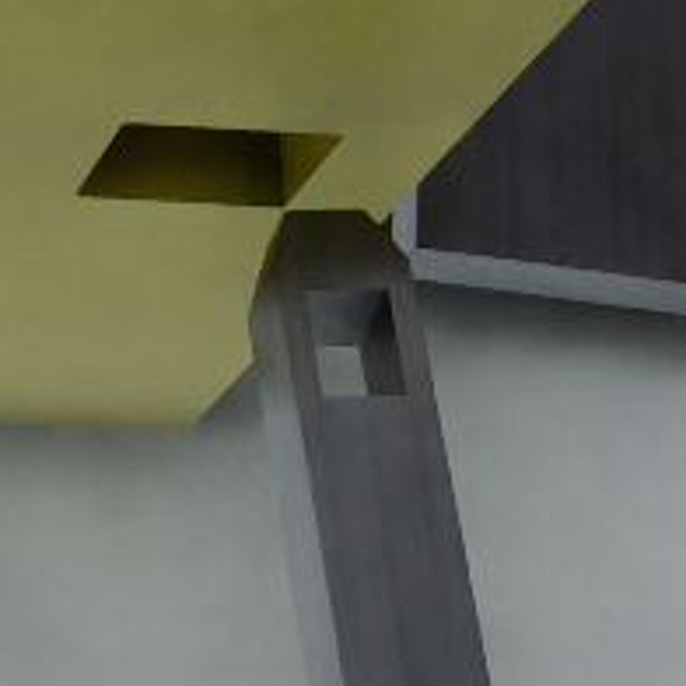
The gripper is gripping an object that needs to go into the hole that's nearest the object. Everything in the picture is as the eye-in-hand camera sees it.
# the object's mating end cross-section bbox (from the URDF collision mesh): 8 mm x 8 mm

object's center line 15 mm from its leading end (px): [357, 463]
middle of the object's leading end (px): [315, 226]
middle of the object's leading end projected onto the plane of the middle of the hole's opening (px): [309, 136]
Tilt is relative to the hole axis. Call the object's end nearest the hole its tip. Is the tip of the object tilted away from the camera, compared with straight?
Yes
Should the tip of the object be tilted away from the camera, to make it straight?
No
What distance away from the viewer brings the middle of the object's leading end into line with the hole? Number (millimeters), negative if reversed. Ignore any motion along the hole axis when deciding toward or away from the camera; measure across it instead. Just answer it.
5
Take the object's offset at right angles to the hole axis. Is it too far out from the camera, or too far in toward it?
Too far in toward the camera, 5 mm.
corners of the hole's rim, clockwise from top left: [123, 122], [345, 135], [283, 208], [73, 196]
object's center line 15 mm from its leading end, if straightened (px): [333, 473]
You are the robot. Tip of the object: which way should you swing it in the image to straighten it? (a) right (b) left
a
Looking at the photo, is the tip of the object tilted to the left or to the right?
To the left.
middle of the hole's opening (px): [206, 166]
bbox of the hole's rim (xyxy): [73, 122, 345, 208]
